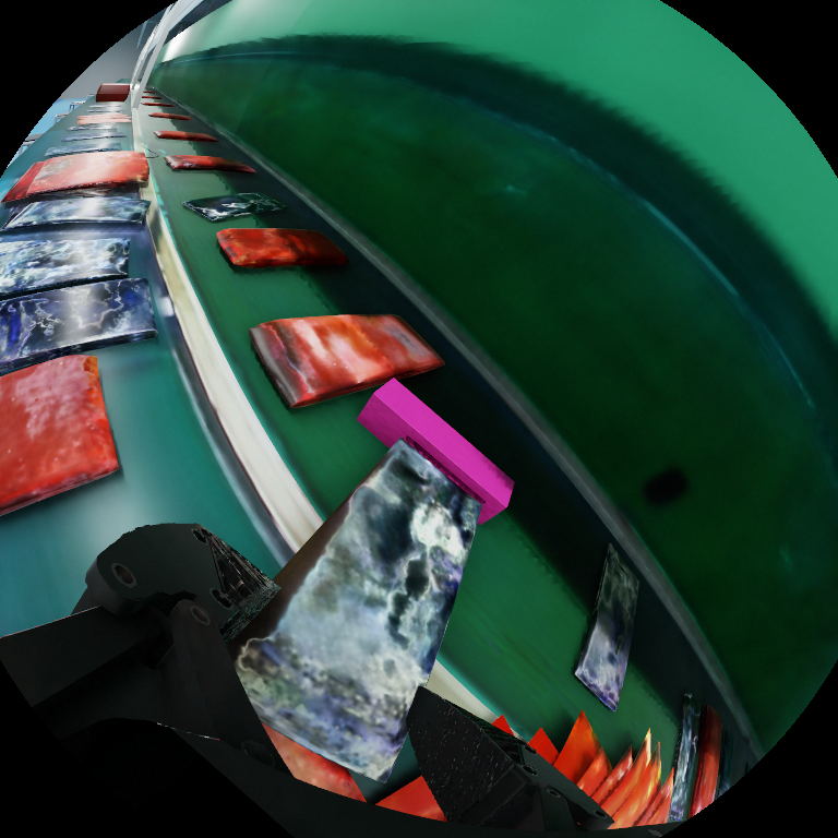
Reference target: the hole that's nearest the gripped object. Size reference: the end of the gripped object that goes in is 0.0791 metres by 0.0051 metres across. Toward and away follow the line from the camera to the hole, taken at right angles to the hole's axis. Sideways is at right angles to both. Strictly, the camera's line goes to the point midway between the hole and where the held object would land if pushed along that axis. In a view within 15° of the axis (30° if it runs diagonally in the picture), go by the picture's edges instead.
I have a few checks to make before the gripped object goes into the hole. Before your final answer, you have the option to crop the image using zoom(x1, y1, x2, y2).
zoom(160, 398, 600, 838)
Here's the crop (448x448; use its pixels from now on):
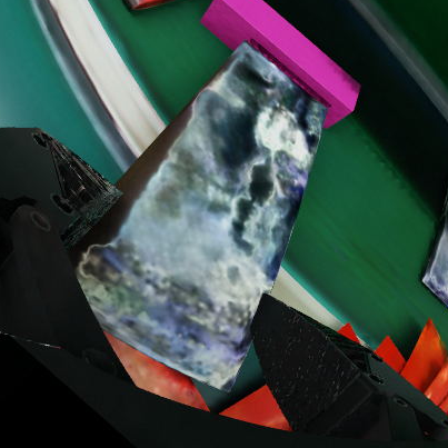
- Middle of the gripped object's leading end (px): (286, 75)
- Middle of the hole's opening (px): (290, 74)
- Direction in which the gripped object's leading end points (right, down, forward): [0.30, -0.34, 0.89]
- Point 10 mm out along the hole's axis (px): (285, 82)
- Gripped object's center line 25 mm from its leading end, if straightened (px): (273, 96)
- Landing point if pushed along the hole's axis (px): (290, 68)
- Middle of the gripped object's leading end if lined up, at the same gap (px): (286, 81)

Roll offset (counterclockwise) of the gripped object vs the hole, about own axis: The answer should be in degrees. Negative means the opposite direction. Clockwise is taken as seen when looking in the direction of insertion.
0

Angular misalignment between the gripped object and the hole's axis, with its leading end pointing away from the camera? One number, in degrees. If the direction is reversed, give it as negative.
9

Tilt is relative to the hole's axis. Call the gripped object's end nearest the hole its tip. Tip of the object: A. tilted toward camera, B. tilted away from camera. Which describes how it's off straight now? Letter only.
B

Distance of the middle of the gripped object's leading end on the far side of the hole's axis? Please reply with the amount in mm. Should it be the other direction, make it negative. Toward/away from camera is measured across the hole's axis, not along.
-5

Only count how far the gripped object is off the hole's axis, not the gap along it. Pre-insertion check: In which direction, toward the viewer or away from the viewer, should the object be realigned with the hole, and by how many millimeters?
Away from the viewer, 5 mm
